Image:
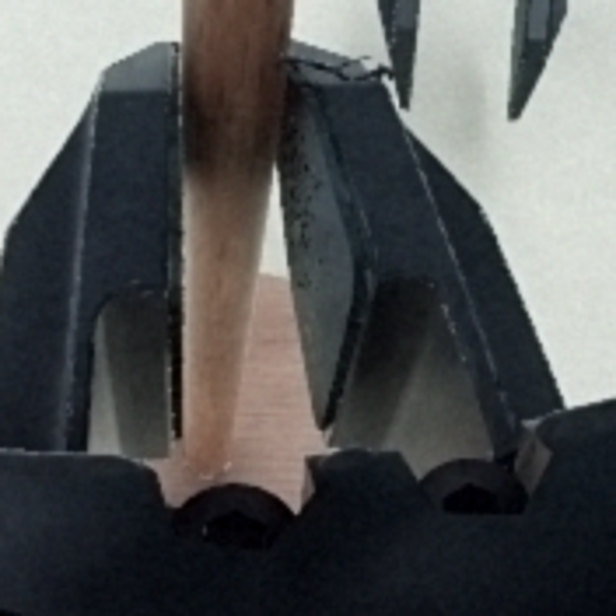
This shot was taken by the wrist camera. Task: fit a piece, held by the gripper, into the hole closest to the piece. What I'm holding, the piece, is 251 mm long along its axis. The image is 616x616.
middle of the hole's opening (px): (207, 457)
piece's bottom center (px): (207, 456)
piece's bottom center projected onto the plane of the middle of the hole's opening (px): (207, 462)
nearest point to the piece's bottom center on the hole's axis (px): (207, 451)
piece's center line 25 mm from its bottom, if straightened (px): (206, 414)

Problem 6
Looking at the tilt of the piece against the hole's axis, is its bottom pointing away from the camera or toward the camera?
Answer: away

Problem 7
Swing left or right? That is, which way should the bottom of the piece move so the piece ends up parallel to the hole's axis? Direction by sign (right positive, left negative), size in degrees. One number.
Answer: 1.6

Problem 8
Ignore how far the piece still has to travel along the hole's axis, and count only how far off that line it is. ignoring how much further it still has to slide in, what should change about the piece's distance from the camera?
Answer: make it farther

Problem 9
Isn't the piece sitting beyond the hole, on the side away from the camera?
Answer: No
